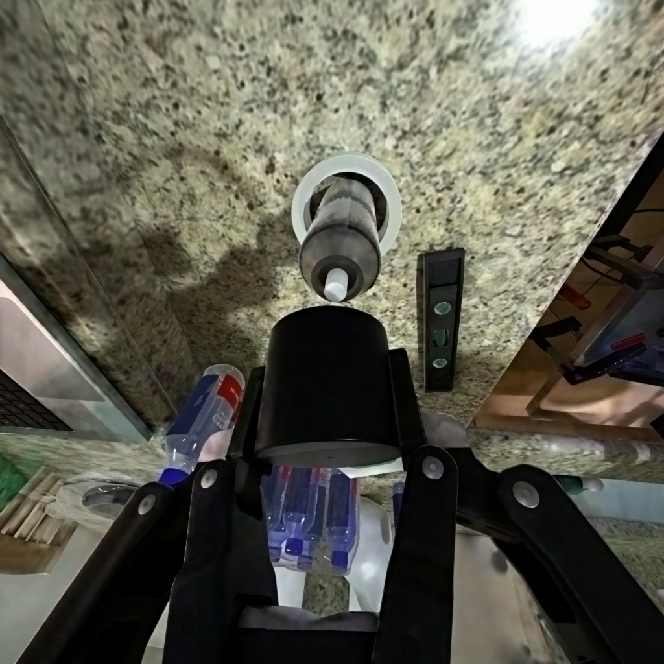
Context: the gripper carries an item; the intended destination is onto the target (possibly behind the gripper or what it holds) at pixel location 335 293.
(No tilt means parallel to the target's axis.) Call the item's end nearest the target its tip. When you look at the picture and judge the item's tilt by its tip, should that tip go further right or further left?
The tip should go further right.

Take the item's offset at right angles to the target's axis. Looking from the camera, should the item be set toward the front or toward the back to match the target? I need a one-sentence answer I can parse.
It should be set toward the front.

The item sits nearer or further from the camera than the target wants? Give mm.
Further, 5.8 mm.

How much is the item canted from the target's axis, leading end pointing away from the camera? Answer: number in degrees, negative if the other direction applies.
-15

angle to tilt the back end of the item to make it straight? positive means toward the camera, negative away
+15°
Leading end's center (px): [328, 342]
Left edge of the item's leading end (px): [270, 340]
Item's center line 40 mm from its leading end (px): [330, 436]
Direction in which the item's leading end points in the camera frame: [-0.02, -0.82, 0.57]

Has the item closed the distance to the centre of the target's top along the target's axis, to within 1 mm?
No
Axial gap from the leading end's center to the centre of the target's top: 32.1 mm
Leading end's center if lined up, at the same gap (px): [329, 332]
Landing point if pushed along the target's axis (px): [334, 302]
